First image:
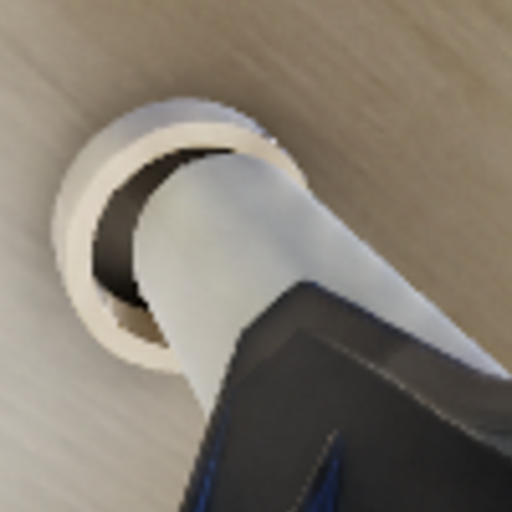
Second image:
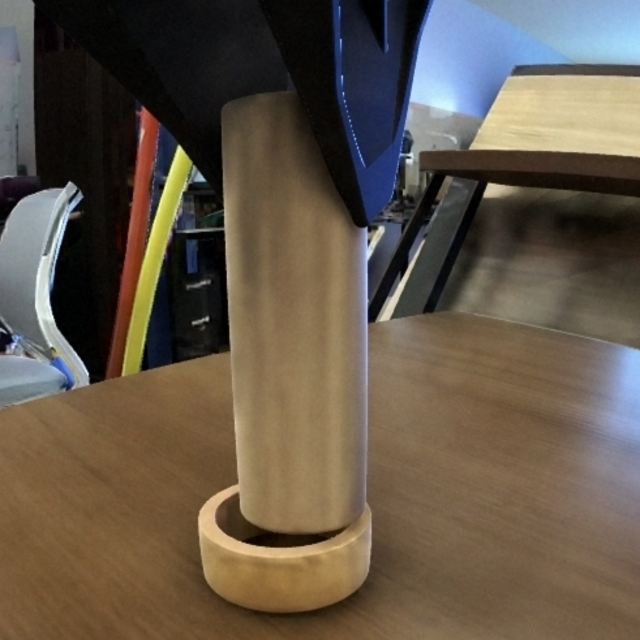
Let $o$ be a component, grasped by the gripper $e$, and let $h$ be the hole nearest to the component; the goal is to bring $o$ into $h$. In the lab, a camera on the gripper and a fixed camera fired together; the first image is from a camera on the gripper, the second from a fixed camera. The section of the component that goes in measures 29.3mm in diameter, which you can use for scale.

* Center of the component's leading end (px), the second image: [303, 506]
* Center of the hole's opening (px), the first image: [195, 247]
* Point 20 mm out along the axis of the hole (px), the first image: [227, 296]
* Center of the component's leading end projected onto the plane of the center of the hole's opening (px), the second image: [303, 511]
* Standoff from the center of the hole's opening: 1.1 mm
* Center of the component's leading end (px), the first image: [224, 244]
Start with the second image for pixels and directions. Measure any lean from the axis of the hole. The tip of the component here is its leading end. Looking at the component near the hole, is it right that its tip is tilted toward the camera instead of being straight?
Yes
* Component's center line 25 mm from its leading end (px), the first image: [265, 298]
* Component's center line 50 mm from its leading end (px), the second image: [297, 289]
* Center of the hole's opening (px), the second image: [284, 511]
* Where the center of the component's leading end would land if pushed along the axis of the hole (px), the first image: [222, 241]
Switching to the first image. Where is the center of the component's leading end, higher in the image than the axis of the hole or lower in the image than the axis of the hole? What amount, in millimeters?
Higher, 0.5 mm
